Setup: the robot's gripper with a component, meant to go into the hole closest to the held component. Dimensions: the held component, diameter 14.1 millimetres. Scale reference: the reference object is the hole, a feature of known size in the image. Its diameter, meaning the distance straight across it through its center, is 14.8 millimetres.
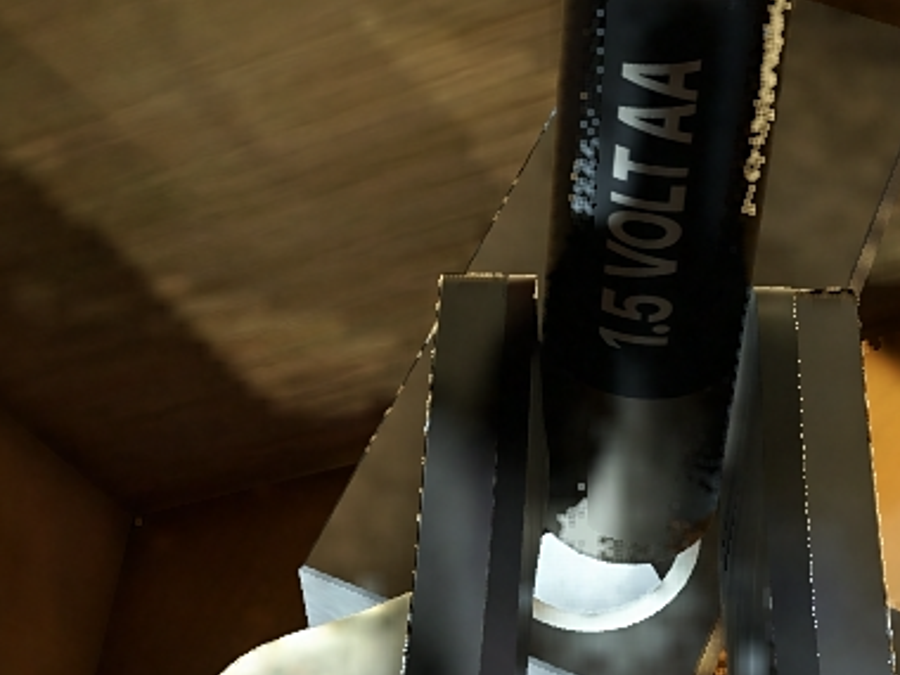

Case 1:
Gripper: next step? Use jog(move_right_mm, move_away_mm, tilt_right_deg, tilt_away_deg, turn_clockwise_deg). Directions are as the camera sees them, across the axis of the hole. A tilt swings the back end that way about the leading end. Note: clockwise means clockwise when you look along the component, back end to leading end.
jog(-2.6, 0.4, 0, -15, 0)

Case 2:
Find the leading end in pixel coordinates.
[622, 510]

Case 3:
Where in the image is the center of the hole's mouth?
[587, 526]

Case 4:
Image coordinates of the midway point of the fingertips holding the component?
[638, 361]

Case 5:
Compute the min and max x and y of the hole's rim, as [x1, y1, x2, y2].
[493, 444, 681, 612]

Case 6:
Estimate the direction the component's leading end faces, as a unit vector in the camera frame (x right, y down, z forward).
[-0.05, 0.78, 0.63]

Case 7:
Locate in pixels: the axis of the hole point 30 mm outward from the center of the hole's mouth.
[608, 308]

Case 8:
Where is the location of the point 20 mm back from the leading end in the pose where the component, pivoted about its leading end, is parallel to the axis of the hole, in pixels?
[640, 368]

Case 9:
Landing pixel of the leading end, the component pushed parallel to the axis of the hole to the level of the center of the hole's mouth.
[619, 534]
